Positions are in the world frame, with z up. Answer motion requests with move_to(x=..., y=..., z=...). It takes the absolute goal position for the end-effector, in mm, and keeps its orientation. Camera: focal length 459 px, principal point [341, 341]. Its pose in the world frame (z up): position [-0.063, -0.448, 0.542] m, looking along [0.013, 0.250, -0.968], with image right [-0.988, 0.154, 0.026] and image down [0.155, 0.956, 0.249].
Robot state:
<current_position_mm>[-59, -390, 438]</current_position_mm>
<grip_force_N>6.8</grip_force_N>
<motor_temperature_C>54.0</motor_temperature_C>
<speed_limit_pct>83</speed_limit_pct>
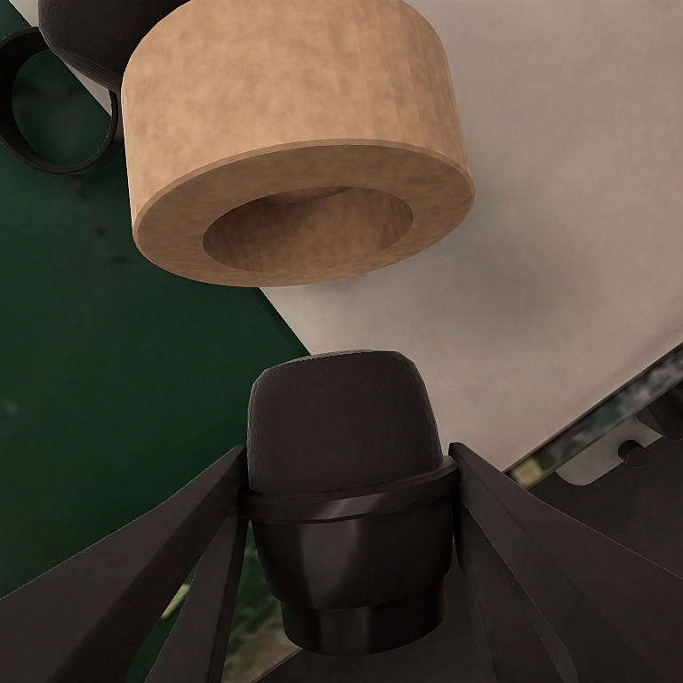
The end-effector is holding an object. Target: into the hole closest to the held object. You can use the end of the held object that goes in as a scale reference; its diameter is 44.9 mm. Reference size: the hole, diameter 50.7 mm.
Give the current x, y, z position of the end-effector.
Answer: [-59, -390, 438]
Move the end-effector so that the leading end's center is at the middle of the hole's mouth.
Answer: move_to(x=-58, y=-418, z=431)
